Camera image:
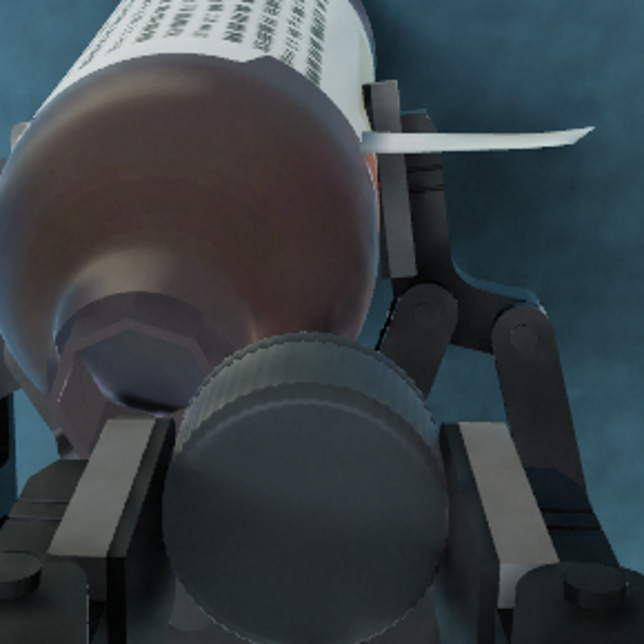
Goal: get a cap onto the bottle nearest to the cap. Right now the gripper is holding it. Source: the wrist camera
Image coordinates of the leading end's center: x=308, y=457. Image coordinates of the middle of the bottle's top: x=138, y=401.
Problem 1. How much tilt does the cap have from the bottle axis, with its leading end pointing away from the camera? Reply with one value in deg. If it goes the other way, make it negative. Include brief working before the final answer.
Leading end at x=308, y=457
10 mm back along its center line: x=306, y=491
If it were straight, that would be at x=305, y=504
The difference has a component of 12.9 px nearer to the camera
At about 8.08 px/mm, that's 12.9 / 8.08 = 1.6 mm
Its rear end leans asin(1.6 / 10) = 9° that way, so its leading end points further from the camera
So: 9
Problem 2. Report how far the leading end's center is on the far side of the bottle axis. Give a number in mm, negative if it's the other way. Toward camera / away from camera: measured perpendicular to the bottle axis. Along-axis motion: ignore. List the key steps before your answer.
Leading end at x=308, y=457, bottle at x=138, y=401
Gap along the axis ≈ 28.0 mm
Pushed straight on, it lands at x=315, y=348
Its miss has a component of 84.6 px nearer to the camera
Scale that way ≈ 6.71 px/mm
Offset = 84.6 / 6.71 = 12.6 mm
So: -12.6
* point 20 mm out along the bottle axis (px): x=114, y=479
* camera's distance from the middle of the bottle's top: 19.4 cm
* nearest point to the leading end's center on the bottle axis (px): x=103, y=515
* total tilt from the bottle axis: 9°
